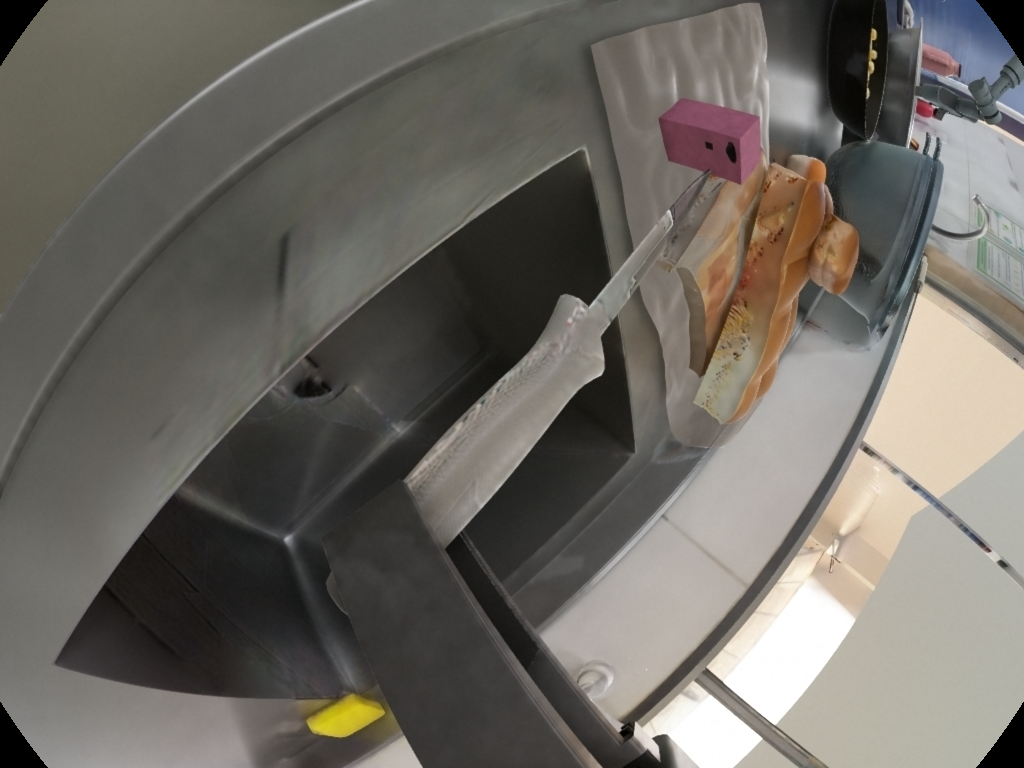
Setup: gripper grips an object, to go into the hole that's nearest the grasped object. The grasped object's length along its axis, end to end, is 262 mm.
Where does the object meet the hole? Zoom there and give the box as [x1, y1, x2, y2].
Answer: [680, 100, 790, 210]
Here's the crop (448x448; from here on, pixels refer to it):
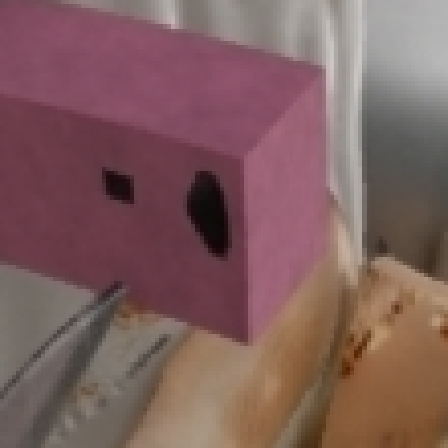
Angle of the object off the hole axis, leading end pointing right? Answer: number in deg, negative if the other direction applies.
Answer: -1
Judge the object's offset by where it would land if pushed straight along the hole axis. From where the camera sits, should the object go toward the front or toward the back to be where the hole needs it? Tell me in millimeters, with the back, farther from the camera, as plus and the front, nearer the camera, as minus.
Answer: +4.4 mm
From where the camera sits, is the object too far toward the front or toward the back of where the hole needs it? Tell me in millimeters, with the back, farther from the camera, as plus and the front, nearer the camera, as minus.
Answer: -4.4 mm
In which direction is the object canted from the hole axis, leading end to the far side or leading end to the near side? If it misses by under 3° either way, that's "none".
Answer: far side
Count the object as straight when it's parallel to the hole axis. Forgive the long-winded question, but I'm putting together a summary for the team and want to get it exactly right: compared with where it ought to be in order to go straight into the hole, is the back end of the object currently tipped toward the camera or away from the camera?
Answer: Toward
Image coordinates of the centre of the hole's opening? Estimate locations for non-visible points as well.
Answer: x=207, y=213
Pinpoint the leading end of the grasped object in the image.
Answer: x=122, y=289
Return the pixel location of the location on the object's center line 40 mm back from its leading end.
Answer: x=20, y=412
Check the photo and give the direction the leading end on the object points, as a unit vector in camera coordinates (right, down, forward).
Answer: [0.62, -0.71, 0.32]
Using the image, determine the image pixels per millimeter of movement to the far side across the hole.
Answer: 4.5
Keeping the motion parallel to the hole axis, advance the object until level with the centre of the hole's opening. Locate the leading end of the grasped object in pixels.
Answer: x=211, y=190
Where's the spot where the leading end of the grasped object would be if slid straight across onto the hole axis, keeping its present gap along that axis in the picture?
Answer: x=118, y=313
